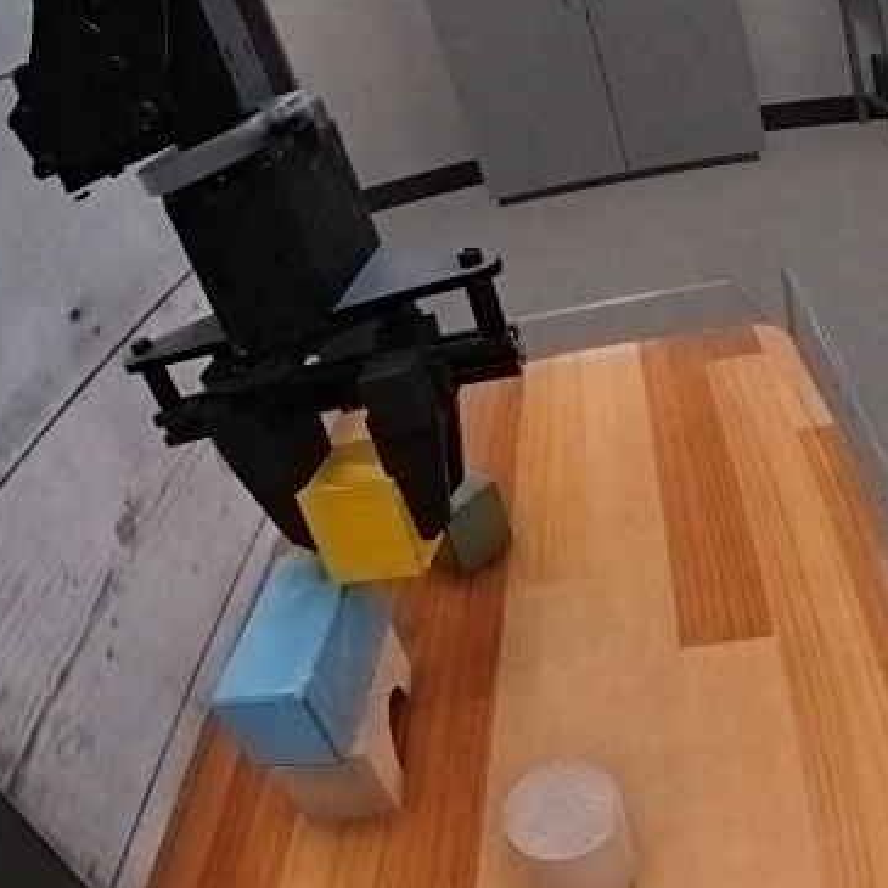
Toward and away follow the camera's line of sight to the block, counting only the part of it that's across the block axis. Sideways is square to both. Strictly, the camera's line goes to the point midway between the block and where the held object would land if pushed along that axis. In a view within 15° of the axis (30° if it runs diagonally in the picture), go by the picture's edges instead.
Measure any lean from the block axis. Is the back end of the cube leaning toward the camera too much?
No
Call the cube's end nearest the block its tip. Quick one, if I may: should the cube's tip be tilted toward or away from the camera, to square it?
Away
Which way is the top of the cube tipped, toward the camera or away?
away
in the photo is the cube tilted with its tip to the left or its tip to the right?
left
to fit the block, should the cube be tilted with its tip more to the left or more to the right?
right
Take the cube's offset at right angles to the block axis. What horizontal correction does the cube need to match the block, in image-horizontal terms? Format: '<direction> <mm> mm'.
left 34.1 mm
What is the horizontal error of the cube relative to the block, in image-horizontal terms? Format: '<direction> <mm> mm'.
right 34.1 mm
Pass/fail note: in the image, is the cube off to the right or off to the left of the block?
Off to the right
